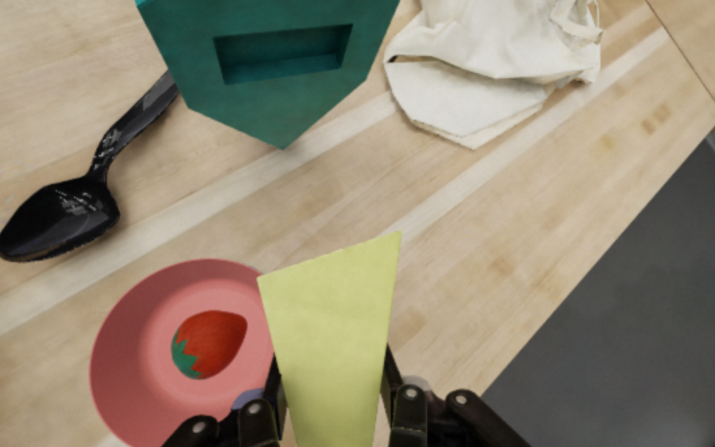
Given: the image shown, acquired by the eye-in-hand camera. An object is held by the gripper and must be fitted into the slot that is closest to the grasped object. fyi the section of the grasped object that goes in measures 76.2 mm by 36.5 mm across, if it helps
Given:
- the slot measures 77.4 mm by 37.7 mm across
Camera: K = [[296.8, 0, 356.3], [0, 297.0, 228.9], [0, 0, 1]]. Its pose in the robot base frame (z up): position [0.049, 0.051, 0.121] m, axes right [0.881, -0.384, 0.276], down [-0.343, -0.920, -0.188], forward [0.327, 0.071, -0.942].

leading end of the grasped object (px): (331, 255)
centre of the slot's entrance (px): (286, 55)
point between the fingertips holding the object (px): (333, 357)
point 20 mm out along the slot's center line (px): (297, 85)
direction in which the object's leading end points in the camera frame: [-0.32, -0.94, 0.13]
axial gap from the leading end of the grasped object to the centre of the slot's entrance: 122 mm
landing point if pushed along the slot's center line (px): (265, 60)
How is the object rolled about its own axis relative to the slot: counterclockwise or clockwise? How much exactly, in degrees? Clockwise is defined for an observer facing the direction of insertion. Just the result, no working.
11° counterclockwise
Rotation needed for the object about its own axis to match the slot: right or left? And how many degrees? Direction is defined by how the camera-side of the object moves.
11° right
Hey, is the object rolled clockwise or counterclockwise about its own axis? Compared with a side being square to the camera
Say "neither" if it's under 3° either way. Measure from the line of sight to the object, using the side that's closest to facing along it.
neither
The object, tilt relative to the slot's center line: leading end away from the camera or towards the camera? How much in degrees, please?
3° away
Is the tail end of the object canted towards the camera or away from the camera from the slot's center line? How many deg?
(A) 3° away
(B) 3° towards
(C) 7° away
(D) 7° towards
B
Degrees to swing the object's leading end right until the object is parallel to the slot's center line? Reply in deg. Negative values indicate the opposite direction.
-1
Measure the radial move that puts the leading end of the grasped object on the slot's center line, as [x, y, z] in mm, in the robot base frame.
[13.0, -0.8, 2.5]
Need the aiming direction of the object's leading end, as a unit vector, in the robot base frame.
[0.08, 1.00, -0.04]
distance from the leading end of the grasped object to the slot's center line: 13 mm
